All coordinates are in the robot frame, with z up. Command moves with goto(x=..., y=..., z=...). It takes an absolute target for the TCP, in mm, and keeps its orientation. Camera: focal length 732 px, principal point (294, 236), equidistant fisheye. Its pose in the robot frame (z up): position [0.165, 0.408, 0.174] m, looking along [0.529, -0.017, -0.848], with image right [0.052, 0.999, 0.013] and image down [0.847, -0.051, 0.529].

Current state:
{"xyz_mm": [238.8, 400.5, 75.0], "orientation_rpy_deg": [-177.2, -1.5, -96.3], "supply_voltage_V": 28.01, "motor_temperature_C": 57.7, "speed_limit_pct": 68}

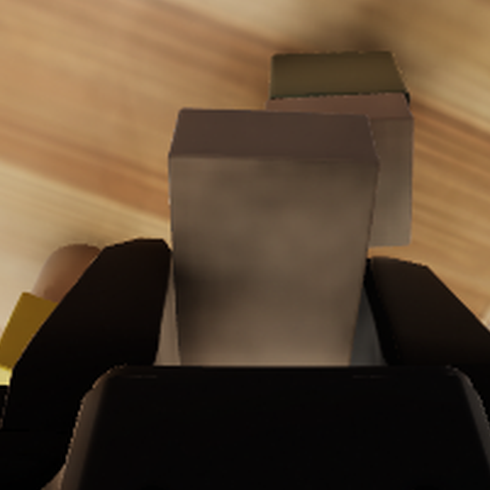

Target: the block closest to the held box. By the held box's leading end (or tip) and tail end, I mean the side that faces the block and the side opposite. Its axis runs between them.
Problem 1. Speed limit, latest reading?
68%

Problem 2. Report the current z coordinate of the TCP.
75.0 mm

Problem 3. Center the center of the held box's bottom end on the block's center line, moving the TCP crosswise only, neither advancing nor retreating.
goto(x=238.4, y=415.0, z=75.0)
